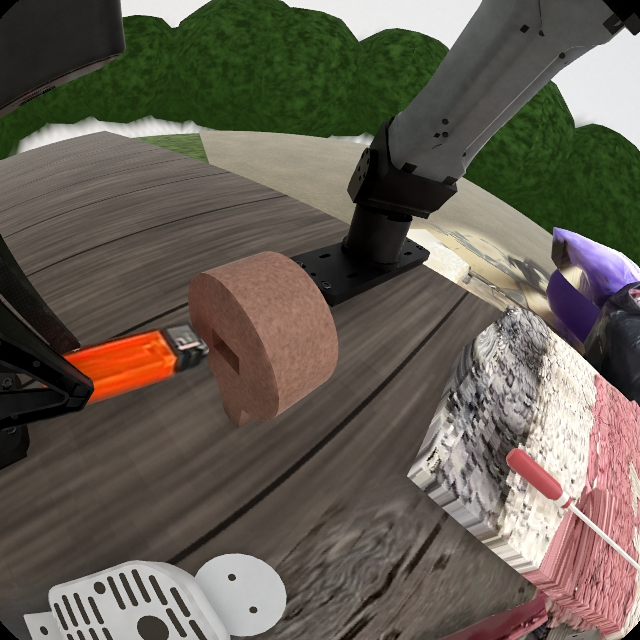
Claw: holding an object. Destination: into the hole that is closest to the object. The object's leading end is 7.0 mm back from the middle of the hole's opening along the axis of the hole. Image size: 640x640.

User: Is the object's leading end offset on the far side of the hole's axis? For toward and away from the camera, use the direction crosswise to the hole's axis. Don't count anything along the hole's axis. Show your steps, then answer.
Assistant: Leading end at [196, 342], hole at [225, 351]
Gap along the axis ≈ 7.0 mm
Pushed straight in, it lands at [208, 337]
Its miss has a component of 8.8 px away from the camera
Scale that way ≈ 0.66 px/mm
Offset = 8.8 / 0.66 = 13.3 mm
Final answer: Yes
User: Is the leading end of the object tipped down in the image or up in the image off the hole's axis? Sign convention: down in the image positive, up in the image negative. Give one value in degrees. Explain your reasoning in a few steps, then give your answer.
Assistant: Leading end at [196, 342]
50 mm back along its center line: [100, 370]
If it were straight, that would be at [106, 388]
The difference has a component of 17.7 px up in the image
At about 2.31 px/mm, that's 17.7 / 2.31 = 7.7 mm
Its back end leans asin(7.7 / 50) = 9° that way, so its leading end points down in the image
Final answer: 9
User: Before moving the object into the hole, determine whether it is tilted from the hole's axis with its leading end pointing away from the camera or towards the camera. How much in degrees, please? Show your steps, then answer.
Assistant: If it were straight, the object would be seen about 74° from end-on
It's seen about 65° from end-on
Its back end leans 74 - 65 = 9° towards the camera, so its leading end points away from the camera
Final answer: Away, 9°
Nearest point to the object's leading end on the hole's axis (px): [212, 358]
